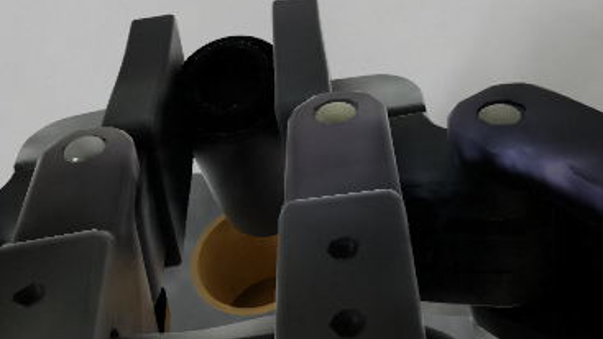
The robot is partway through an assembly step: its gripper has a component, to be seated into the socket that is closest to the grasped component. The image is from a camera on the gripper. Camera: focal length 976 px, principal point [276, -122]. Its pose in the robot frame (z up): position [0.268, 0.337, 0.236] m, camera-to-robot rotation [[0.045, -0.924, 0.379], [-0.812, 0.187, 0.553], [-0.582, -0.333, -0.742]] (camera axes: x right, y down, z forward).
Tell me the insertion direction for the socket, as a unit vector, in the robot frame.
[-0.61, 0.28, -0.75]
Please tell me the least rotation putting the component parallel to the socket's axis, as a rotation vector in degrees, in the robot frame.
[-2, 10, 6]
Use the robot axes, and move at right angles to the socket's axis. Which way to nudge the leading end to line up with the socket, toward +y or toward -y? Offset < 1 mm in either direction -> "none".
+y
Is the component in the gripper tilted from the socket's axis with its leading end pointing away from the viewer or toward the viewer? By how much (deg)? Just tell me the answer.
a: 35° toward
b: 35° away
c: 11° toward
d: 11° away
d
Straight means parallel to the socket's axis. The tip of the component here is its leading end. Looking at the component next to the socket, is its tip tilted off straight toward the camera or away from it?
Its tip is tilted off away from the camera.
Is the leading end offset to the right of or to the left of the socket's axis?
Right
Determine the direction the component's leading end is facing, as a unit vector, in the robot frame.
[-0.44, 0.36, -0.82]
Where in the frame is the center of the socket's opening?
[256, 254]
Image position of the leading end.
[266, 194]
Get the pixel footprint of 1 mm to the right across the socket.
5.5
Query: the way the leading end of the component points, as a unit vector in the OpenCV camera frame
[0.17, 0.75, 0.64]
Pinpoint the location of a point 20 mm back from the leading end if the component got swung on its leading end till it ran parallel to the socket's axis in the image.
[243, 108]
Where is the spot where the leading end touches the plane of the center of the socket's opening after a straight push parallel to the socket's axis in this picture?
[280, 248]
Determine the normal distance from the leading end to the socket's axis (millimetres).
5
